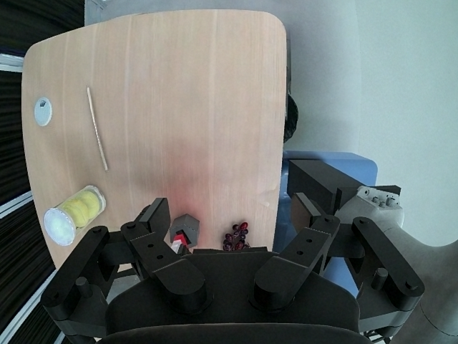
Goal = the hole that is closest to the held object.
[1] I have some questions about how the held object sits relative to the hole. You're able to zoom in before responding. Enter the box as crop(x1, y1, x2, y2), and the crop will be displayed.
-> crop(120, 190, 220, 290)
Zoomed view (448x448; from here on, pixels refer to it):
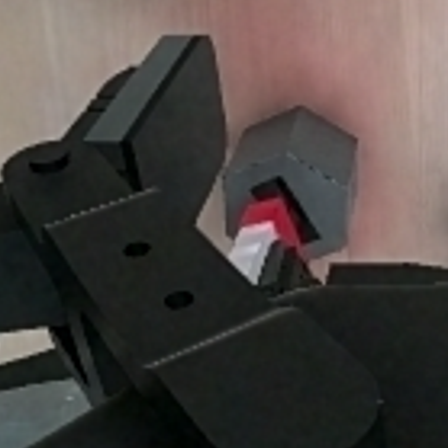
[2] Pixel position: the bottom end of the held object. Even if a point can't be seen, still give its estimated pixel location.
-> [279, 235]
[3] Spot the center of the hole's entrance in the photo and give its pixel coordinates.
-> [285, 213]
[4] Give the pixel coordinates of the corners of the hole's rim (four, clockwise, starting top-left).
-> [247, 188], [281, 174], [322, 238], [289, 250]
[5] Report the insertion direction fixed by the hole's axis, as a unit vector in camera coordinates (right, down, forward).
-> [-0.02, -0.26, 0.96]
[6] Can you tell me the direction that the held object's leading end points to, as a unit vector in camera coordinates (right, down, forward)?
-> [0.00, -0.20, 0.98]
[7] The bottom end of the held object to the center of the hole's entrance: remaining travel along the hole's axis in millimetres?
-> Unclear from this far: about 0 to 45 mm. A closer look would settle it.
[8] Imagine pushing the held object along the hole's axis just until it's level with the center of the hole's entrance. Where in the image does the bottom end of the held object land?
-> [284, 218]
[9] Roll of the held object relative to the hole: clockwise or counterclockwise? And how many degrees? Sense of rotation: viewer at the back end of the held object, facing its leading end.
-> 8° clockwise
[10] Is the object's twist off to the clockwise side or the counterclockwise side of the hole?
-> clockwise
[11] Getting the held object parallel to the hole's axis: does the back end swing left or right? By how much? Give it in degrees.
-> 3° right
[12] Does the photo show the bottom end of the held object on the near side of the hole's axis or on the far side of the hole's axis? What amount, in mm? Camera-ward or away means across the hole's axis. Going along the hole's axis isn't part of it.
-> 3 mm to the far side
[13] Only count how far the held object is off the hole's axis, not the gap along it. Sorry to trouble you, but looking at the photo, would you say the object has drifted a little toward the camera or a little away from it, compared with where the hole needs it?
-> away
